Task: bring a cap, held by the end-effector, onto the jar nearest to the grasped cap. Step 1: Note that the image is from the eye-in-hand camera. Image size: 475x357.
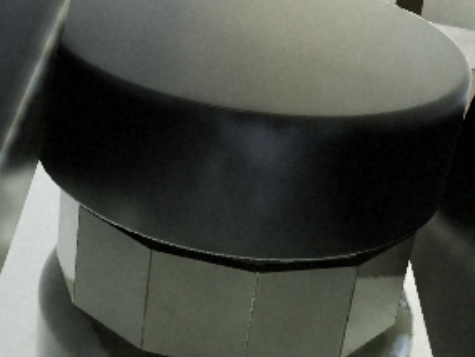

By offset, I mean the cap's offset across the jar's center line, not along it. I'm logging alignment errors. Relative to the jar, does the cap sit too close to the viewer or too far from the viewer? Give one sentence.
It sits too far from the viewer.
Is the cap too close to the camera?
No.
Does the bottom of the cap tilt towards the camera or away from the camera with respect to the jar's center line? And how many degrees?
1° away
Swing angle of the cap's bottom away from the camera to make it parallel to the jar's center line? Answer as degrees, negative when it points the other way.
-1
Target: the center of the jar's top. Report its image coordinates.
(243, 175)
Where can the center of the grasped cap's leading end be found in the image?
(240, 153)
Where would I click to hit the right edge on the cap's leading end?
(443, 180)
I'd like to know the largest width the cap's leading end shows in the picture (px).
412
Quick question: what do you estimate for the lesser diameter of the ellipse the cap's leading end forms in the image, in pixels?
183
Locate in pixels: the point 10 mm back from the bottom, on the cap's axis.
(251, 67)
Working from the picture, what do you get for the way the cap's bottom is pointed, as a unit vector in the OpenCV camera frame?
[-0.12, 0.89, 0.44]
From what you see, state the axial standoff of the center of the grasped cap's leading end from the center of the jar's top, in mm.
2
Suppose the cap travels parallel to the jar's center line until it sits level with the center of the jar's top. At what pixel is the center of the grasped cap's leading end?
(238, 165)
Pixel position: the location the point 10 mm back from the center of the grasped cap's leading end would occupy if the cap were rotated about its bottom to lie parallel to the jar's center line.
(252, 67)
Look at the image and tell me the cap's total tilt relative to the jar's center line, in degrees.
1
